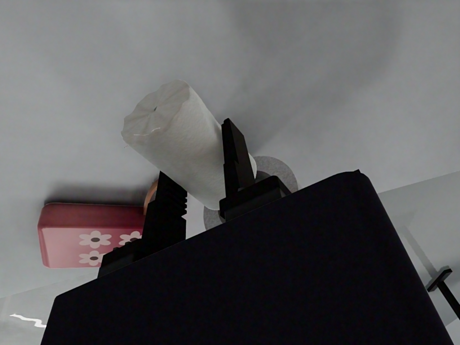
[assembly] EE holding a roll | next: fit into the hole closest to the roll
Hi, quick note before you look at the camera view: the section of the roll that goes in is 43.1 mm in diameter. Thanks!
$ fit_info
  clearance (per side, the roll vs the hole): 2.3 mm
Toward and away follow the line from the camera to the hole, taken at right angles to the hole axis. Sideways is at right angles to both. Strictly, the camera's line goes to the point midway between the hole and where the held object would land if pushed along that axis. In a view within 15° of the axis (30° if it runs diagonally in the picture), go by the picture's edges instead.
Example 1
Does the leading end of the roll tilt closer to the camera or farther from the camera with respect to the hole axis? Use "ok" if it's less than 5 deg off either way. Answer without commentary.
closer

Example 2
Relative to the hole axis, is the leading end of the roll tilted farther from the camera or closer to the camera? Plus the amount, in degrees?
6 deg closer

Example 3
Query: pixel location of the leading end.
[227, 180]

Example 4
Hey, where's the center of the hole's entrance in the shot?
[246, 199]

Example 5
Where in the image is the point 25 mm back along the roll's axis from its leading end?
[204, 158]

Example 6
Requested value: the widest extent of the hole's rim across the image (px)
68

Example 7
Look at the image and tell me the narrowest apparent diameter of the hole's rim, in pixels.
53

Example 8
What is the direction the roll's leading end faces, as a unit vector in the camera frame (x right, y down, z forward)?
[0.55, 0.55, 0.63]

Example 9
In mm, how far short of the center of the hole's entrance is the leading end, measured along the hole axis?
27.2 mm

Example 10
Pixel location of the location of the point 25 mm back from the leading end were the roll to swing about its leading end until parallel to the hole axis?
[206, 159]

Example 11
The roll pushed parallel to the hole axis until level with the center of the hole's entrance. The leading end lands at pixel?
[247, 199]

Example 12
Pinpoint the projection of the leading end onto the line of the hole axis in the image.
[227, 181]

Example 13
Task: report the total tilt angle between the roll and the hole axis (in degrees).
6
